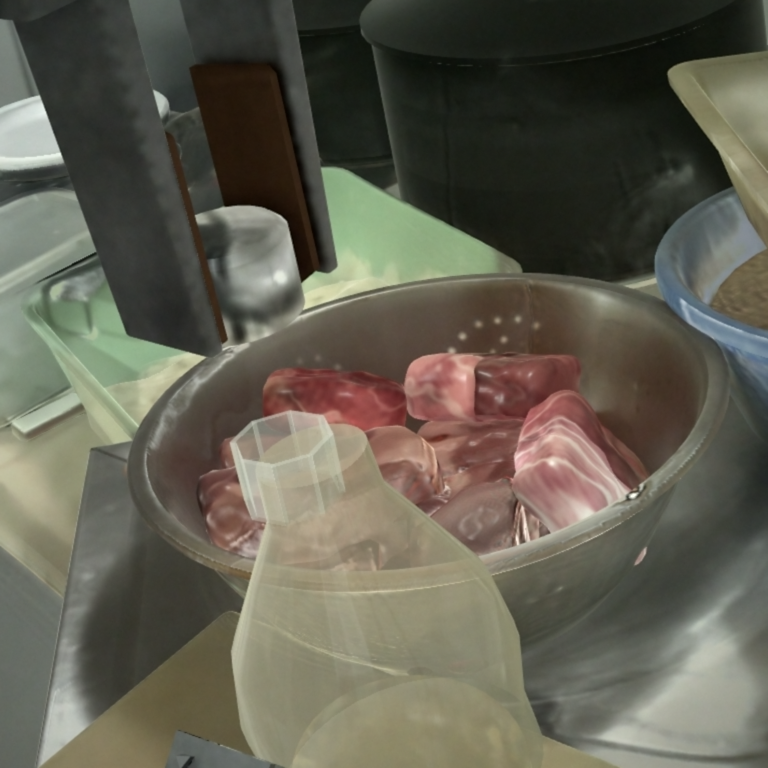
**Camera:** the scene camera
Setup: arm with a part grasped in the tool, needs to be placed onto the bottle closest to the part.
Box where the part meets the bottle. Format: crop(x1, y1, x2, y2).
crop(90, 160, 460, 530)
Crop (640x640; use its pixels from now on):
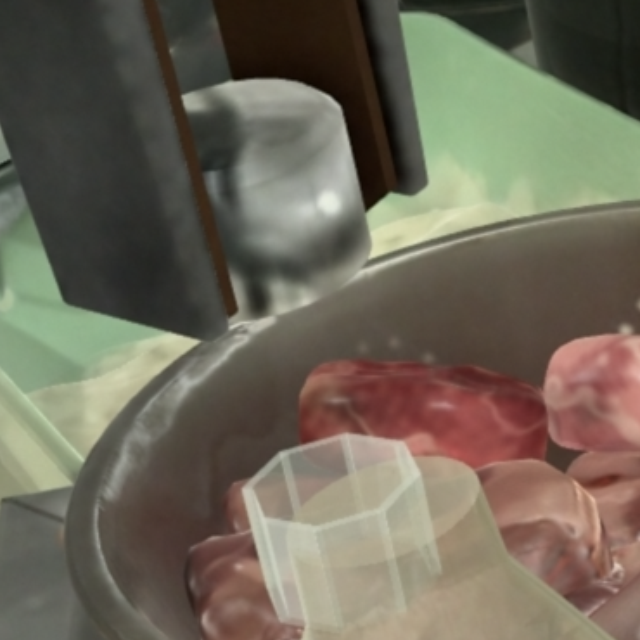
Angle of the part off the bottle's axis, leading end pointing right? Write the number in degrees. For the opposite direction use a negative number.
1
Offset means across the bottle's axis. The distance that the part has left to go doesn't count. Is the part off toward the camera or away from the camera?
away from the camera
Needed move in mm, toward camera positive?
2.3 mm
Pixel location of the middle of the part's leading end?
(258, 264)
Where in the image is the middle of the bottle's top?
(329, 480)
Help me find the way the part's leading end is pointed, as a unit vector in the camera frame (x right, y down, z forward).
[0.18, 0.85, 0.50]
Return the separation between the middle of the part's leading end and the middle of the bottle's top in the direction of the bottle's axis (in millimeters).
32.7 mm
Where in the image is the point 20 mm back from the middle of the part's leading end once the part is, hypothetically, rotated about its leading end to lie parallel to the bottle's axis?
(224, 124)
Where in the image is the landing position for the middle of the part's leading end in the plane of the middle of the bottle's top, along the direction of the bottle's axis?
(309, 476)
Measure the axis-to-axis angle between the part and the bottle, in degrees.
1°
